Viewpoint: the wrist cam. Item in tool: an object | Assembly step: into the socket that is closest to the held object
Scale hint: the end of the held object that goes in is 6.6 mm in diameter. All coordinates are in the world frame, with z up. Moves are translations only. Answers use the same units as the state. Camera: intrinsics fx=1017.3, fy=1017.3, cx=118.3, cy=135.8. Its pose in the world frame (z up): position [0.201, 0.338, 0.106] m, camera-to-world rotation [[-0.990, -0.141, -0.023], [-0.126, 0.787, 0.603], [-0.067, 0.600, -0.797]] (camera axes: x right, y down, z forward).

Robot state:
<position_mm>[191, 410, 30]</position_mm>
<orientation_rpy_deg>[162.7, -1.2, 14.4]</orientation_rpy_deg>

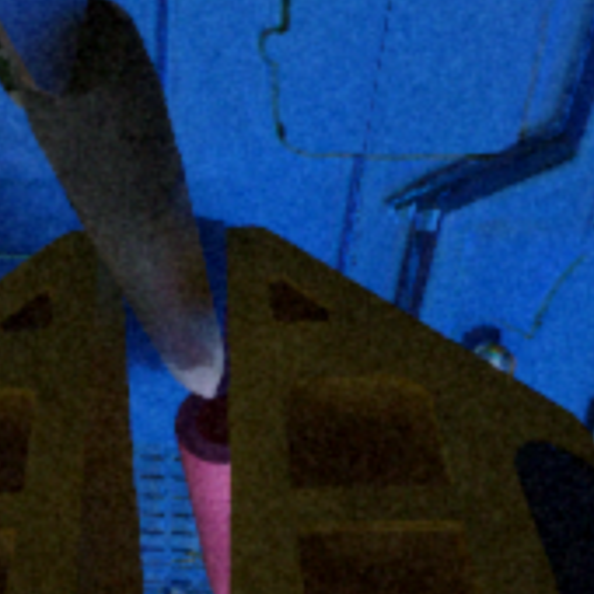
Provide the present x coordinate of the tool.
191 mm

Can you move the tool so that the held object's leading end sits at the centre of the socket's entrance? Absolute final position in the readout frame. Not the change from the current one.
[188, 411, 34]
